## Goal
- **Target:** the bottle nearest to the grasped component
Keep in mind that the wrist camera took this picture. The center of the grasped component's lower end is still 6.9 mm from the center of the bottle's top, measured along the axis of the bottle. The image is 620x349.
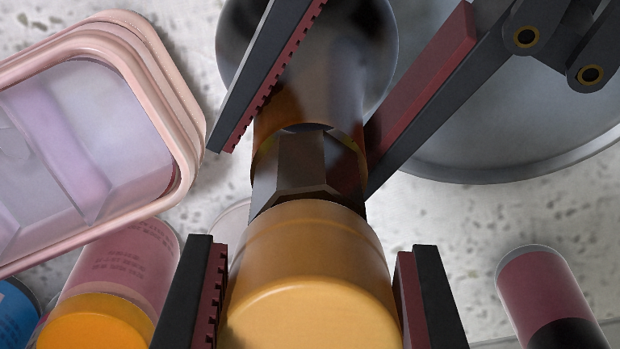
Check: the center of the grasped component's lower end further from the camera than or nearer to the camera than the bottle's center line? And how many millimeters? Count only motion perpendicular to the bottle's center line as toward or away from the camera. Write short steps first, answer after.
Leading end at [309, 266], bottle at [309, 239]
Gap along the axis ≈ 6.9 mm
Pushed straight on, it lands at [308, 248]
Its miss has a component of 9.4 px further from the camera
Scale that way ≈ 3.72 px/mm
Offset = 9.4 / 3.72 = 2.5 mm
Answer: further, 2.5 mm
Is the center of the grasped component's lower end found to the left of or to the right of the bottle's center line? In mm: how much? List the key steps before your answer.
Leading end at [309, 266], bottle at [309, 239]
Gap along the axis ≈ 6.9 mm
Pushed straight on, it lands at [308, 248]
Its miss has a component of 1.0 px to the left
Scale that way ≈ 4.44 px/mm
Offset = 1.0 / 4.44 = 0.2 mm
Answer: left, 0.2 mm
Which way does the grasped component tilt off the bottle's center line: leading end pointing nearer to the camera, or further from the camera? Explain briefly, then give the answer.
Leading end at [309, 266]
20 mm back along its center line: [309, 321]
If it were straight, that would be at [309, 327]
The difference has a component of 6.2 px nearer to the camera
At about 4.09 px/mm, that's 6.2 / 4.09 = 1.5 mm
Its back end leans asin(1.5 / 20) = 4° that way, so its leading end points further from the camera
Answer: further
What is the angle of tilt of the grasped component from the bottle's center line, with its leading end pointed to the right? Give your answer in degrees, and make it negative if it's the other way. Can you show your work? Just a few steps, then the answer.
Leading end at [309, 266]
20 mm back along its center line: [309, 321]
If it were straight, that would be at [309, 327]
The difference has a component of 0.3 px to the left
At about 5.23 px/mm, that's 0.3 / 5.23 = 0.1 mm
Its back end leans asin(0.1 / 20) = 0° that way
Answer: 0
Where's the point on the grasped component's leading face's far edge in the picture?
[309, 329]
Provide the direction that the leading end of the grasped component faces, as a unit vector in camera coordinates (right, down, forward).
[0.00, -0.40, 0.92]
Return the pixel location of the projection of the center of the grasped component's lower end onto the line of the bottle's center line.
[310, 256]
